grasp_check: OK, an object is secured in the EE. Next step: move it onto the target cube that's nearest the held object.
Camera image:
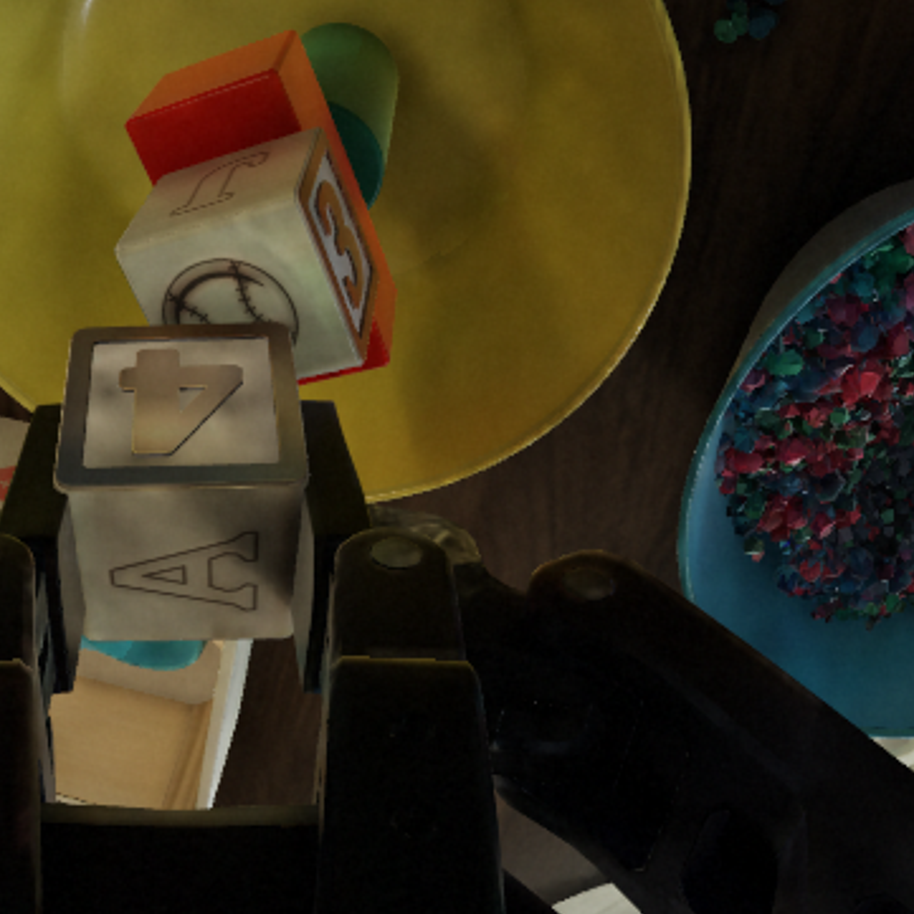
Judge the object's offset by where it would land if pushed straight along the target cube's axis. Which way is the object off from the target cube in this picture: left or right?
left
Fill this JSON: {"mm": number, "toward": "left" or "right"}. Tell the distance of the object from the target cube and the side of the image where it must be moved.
{"mm": 2, "toward": "right"}
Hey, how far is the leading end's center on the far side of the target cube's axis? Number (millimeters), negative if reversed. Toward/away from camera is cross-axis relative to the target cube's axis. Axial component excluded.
9
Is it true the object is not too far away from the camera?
No
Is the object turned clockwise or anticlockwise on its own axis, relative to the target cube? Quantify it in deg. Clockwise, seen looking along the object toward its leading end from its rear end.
Clockwise, 22°
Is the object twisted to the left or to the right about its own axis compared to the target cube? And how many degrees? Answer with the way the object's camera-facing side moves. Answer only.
Right, 22°
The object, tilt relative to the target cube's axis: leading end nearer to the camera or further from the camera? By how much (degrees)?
0°
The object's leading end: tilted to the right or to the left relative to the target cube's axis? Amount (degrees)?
Left, 15°
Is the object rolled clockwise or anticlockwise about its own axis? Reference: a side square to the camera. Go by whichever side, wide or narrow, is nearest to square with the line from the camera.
Anticlockwise
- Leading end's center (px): (184, 407)
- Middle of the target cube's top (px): (239, 309)
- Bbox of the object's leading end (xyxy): [71, 318, 288, 484]
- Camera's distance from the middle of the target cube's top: 15.6 cm
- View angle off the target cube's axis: 32°
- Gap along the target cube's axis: 15 mm
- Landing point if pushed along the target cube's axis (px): (208, 350)
